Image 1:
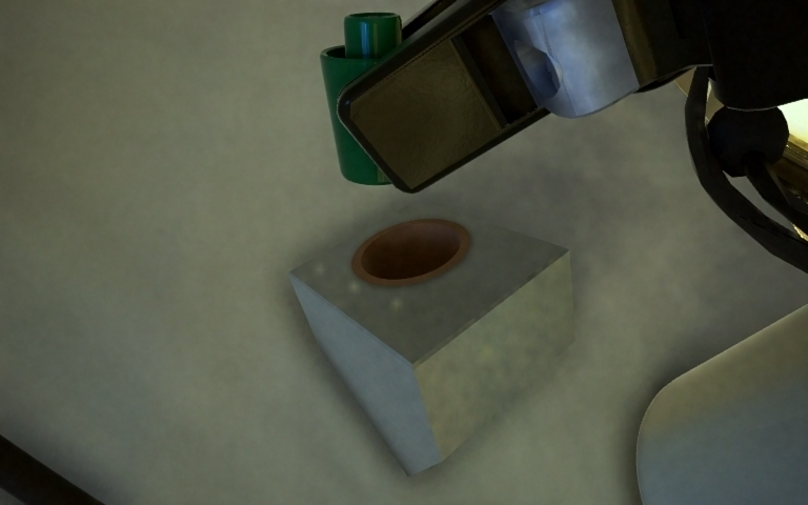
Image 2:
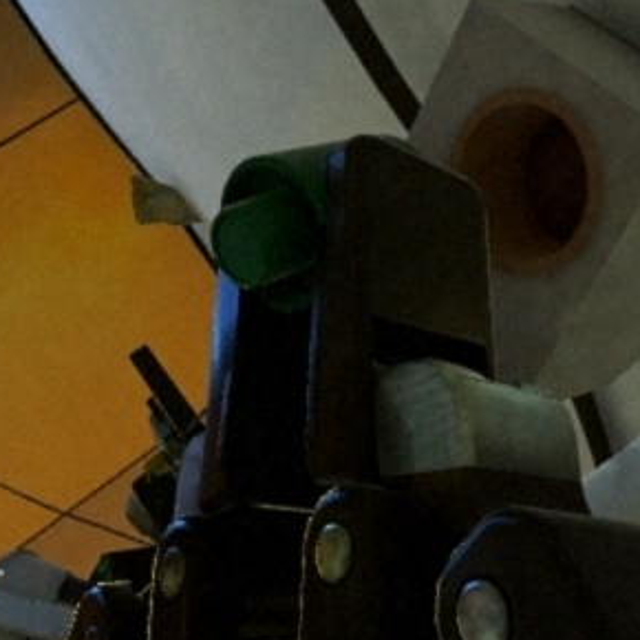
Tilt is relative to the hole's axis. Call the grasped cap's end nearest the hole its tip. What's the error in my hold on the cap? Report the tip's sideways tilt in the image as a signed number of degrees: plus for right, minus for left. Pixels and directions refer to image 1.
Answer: -12°
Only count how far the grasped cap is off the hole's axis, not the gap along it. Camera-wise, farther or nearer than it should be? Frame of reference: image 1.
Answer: Nearer
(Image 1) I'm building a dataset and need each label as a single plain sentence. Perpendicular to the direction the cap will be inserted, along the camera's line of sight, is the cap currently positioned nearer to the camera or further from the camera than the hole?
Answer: It is positioned nearer to the camera.
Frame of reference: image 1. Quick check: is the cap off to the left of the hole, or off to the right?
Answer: It's off to the left.
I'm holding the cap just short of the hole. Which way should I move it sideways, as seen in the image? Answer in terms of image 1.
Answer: Right.
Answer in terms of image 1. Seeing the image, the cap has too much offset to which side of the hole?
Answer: The left
